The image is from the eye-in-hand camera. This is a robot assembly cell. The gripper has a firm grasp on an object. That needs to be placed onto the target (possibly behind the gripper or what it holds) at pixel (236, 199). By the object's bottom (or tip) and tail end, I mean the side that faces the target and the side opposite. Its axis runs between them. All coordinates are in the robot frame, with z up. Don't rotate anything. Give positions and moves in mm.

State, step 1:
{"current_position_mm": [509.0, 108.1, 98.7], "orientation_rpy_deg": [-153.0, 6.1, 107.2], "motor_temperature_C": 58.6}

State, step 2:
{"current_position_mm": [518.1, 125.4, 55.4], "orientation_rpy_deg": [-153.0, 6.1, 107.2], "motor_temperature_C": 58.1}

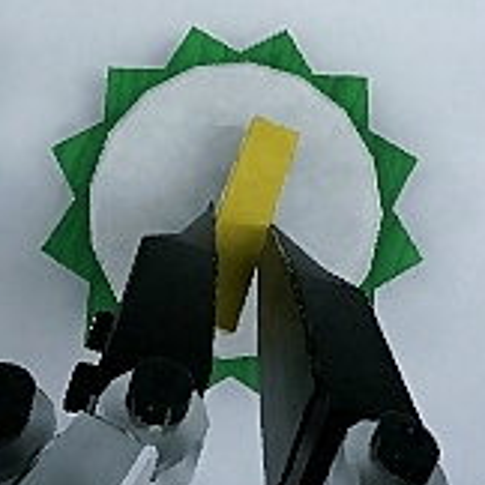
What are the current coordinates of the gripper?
[518.1, 125.4, 55.4]
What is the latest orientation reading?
[-153.0, 6.1, 107.2]
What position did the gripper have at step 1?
[509.0, 108.1, 98.7]
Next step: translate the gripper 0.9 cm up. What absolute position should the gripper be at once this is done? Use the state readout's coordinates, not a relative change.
[518.1, 125.4, 64.4]
